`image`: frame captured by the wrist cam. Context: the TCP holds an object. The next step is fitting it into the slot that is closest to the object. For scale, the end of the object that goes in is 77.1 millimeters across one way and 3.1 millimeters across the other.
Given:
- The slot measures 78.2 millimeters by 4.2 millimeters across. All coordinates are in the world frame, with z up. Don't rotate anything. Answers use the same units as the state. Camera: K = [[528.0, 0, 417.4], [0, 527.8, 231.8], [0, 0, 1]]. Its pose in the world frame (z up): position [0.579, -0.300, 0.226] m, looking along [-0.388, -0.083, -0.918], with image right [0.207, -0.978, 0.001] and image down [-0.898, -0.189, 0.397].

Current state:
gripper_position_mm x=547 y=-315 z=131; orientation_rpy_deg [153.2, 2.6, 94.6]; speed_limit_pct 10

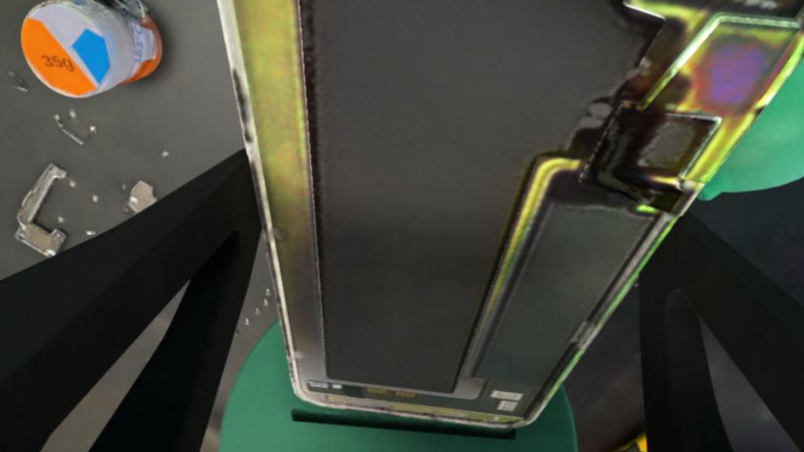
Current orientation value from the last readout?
[153.2, 2.6, 94.6]
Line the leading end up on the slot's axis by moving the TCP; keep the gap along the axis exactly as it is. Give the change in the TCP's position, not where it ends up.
x=0 y=1 z=0
